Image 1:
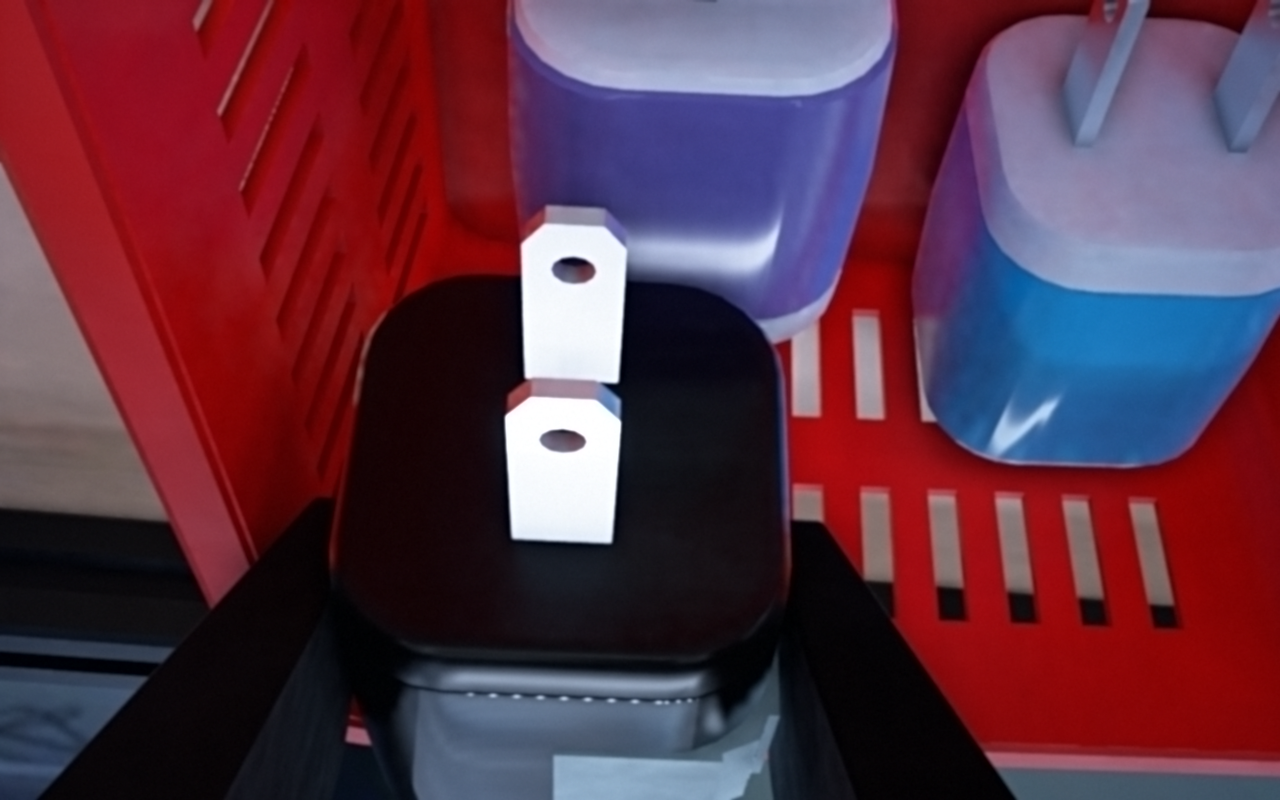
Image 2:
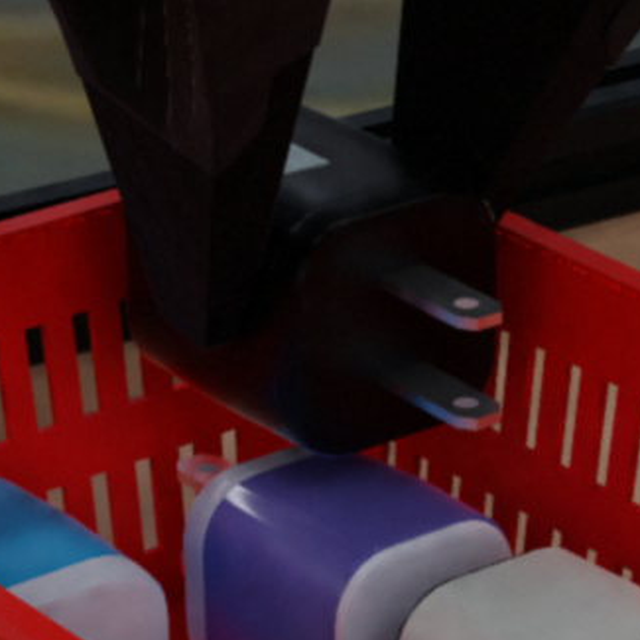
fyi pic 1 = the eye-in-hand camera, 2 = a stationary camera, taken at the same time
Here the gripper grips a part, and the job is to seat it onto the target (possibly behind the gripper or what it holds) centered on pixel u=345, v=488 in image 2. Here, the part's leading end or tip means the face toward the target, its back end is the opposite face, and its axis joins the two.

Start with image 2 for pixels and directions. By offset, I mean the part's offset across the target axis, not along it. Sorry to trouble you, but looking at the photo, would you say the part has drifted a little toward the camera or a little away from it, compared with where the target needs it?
away

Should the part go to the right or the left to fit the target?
It should go to the right.
